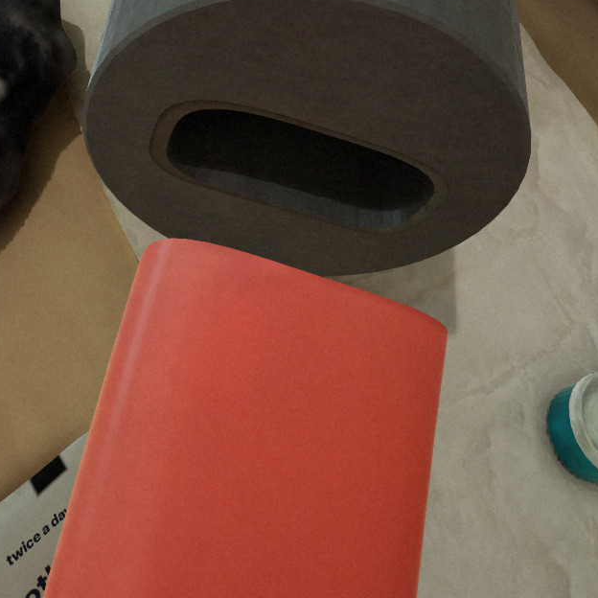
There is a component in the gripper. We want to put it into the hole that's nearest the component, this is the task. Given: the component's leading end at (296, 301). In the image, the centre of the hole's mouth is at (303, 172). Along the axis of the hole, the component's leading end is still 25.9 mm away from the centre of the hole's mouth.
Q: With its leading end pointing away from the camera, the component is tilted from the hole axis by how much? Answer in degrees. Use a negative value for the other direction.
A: 0

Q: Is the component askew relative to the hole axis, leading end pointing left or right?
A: right

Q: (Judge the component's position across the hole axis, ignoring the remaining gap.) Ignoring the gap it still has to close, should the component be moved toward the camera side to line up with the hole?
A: No
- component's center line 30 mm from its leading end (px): (250, 532)
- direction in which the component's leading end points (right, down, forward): [0.17, -0.87, 0.46]
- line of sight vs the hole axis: 53°
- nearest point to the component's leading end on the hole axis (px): (291, 321)
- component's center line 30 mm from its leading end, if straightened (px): (278, 536)
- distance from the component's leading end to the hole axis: 6.4 mm
